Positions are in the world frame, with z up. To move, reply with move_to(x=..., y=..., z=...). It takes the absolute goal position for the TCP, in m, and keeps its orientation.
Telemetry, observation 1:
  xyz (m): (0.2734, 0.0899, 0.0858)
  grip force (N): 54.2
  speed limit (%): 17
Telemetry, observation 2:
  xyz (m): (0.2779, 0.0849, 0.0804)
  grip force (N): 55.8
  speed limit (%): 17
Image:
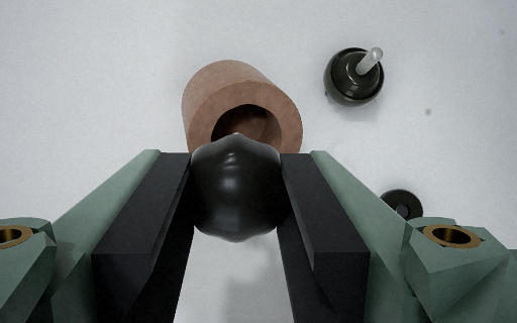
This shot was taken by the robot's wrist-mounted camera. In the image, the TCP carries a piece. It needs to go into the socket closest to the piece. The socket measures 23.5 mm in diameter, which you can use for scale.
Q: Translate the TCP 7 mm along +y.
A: move_to(x=0.2779, y=0.0919, z=0.0804)
